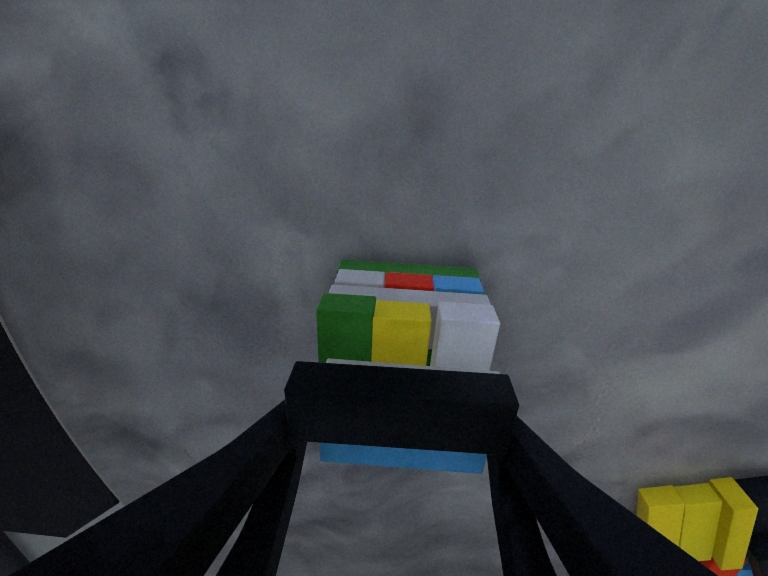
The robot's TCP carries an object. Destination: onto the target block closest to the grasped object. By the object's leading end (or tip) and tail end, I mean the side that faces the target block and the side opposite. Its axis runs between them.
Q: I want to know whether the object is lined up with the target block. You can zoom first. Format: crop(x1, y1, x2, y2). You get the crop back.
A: crop(250, 270, 540, 560)
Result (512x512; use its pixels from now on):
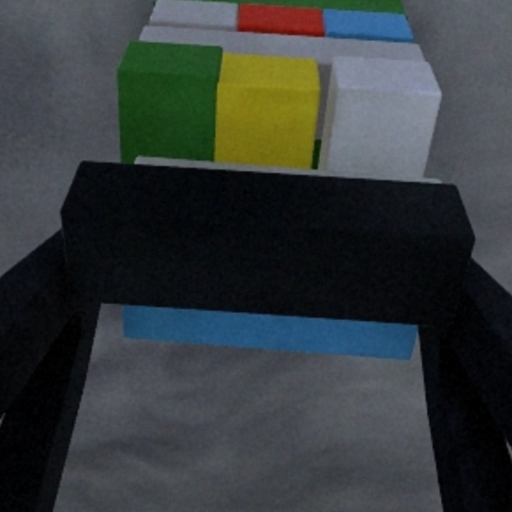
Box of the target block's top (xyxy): [212, 81, 323, 169]
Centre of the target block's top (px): (266, 127)
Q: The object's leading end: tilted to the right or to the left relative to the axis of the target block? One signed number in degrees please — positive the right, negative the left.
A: 0
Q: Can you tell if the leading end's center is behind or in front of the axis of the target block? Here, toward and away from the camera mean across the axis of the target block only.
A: Behind
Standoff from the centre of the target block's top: 17 mm
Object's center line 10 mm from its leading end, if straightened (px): (262, 271)
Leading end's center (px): (263, 215)
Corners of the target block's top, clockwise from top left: (215, 81), (323, 89), (313, 169), (212, 162)
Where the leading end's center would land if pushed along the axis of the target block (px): (265, 142)
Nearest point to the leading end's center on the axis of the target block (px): (264, 199)
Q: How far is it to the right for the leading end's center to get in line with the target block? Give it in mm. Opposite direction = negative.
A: 0
